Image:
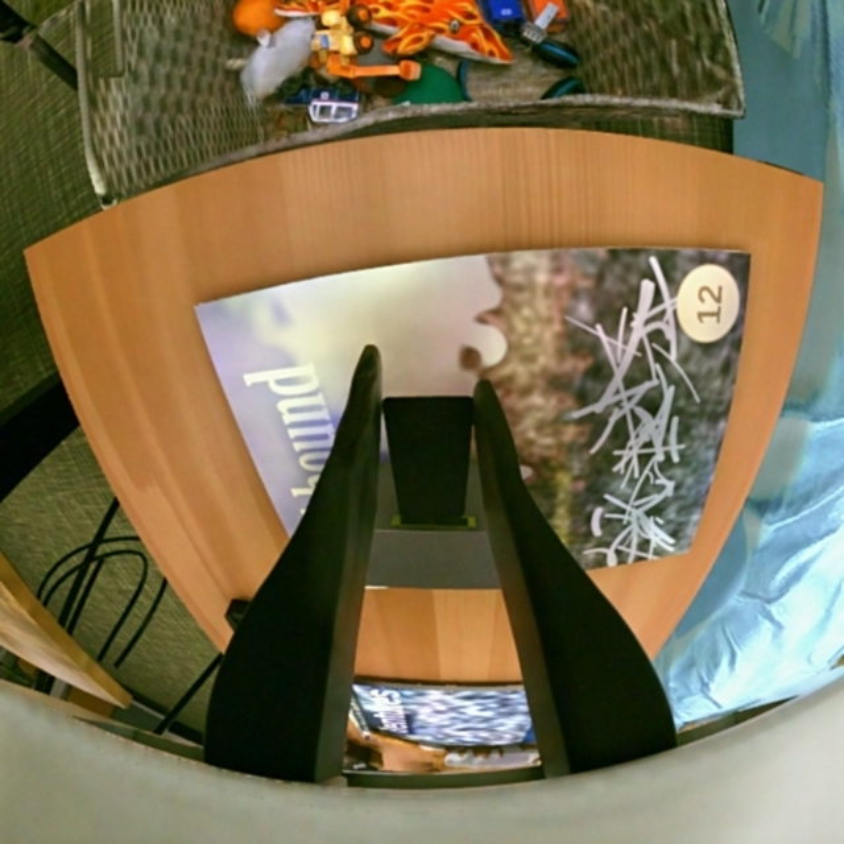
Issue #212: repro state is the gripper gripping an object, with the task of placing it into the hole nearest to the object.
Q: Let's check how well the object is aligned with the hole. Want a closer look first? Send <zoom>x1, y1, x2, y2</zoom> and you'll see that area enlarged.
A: <zoom>280, 260, 600, 580</zoom>
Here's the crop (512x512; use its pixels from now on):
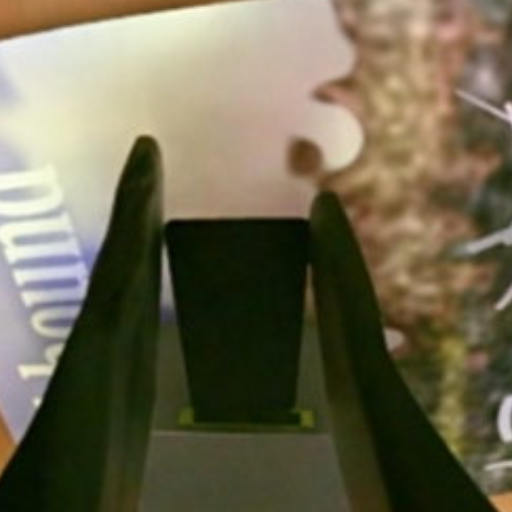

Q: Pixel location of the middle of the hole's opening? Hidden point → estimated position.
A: (246, 417)

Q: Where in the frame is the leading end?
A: (244, 407)

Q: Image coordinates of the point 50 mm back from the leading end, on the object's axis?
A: (239, 283)

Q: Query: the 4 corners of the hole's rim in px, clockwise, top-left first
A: (192, 409), (300, 411), (301, 425), (190, 423)

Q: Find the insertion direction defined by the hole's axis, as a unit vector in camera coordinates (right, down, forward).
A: [0.02, 0.85, 0.52]

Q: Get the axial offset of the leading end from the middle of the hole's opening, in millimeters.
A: 7 mm

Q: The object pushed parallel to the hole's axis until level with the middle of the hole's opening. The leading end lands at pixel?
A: (244, 428)

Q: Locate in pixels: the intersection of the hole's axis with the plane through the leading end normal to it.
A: (246, 397)

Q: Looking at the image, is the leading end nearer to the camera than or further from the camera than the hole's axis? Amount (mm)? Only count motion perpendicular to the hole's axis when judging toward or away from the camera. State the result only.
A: nearer, 4 mm

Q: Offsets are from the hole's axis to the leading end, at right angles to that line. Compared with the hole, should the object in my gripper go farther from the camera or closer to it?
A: It should go farther from the camera.

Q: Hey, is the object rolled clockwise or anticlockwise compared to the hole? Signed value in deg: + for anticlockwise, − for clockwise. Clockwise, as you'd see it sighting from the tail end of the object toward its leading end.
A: 2

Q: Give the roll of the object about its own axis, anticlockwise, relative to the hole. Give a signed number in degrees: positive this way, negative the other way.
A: 2

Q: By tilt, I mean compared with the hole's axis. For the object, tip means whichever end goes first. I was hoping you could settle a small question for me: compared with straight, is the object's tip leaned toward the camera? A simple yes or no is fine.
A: No

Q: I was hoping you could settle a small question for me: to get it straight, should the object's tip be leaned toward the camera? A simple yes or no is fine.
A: Yes
